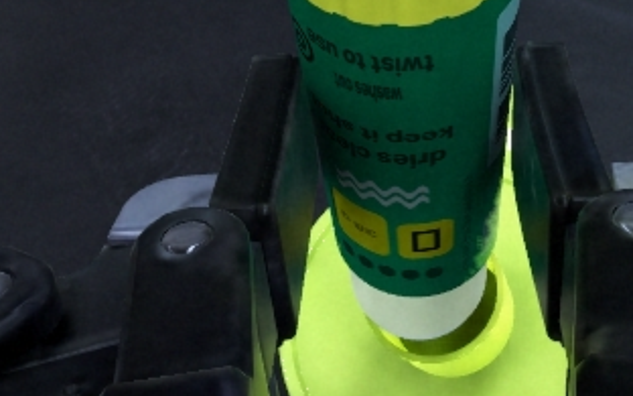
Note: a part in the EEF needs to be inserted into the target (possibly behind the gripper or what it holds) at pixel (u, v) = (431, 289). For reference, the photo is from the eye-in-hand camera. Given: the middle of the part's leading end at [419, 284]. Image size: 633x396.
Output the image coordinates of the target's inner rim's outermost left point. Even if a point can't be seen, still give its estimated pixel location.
[367, 292]
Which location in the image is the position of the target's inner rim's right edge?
[497, 286]
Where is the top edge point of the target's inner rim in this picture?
[430, 225]
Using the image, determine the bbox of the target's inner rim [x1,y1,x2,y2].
[367, 226, 497, 356]
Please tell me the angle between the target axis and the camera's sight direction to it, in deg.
15°
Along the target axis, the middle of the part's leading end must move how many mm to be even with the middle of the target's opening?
Unclear from nearly end-on: roughly 0 to 18 mm. A look from the side would settle it.
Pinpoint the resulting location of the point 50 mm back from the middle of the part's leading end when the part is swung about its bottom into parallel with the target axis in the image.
[360, 220]
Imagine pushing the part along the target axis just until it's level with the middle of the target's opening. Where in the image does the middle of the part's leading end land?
[424, 290]
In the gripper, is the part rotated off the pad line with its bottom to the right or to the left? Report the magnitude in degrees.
left, 1°
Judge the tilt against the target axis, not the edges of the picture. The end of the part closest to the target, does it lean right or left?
It leans left.
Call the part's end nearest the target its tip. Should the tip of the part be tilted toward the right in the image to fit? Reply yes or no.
yes
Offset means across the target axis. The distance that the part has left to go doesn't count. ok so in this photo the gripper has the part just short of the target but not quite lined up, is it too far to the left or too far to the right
too far to the left
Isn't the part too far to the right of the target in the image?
No
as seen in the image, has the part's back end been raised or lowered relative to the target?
it's been raised.
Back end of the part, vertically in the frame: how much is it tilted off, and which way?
15°, up
